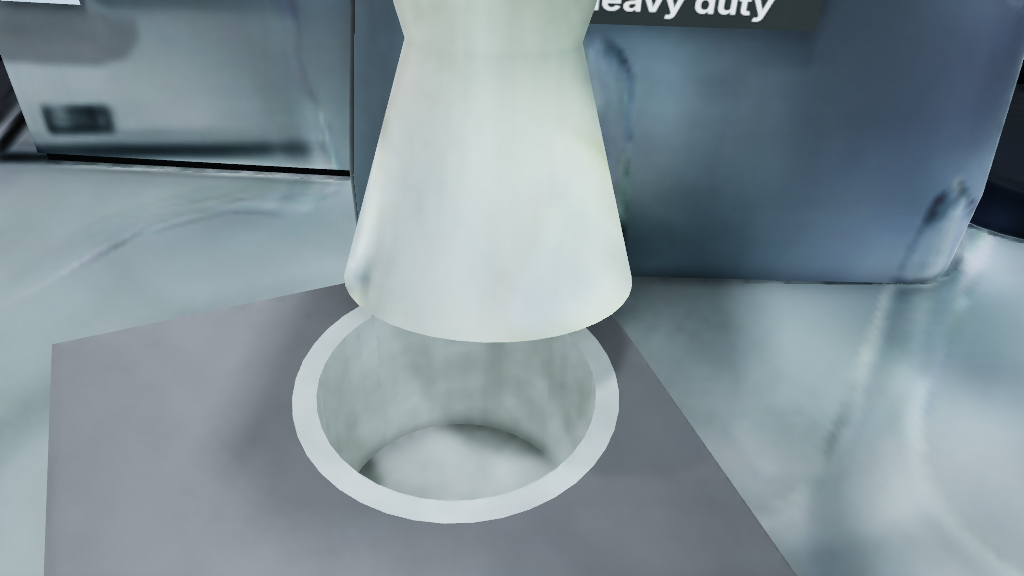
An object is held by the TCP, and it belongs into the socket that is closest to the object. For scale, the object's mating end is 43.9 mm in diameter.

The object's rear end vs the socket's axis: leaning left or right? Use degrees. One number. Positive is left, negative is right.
0
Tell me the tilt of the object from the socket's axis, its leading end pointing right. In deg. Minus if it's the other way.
0
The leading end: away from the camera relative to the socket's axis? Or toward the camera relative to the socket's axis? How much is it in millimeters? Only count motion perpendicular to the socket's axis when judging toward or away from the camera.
0 mm
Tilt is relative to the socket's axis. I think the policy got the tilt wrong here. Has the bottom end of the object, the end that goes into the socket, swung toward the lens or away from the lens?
toward
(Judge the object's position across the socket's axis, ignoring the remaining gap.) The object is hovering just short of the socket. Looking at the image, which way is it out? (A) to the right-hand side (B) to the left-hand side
A
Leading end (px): [489, 270]
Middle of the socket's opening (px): [457, 384]
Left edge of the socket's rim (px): [317, 385]
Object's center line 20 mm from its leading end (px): [491, 145]
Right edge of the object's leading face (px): [630, 272]
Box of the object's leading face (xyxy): [344, 217, 631, 342]
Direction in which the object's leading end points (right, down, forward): [-0.03, 0.89, 0.45]
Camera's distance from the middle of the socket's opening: 14.8 cm
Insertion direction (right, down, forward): [-0.03, 0.76, 0.64]
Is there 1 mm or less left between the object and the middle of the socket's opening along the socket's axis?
No
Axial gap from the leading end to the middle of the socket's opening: 25 mm
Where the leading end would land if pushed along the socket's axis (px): [486, 382]
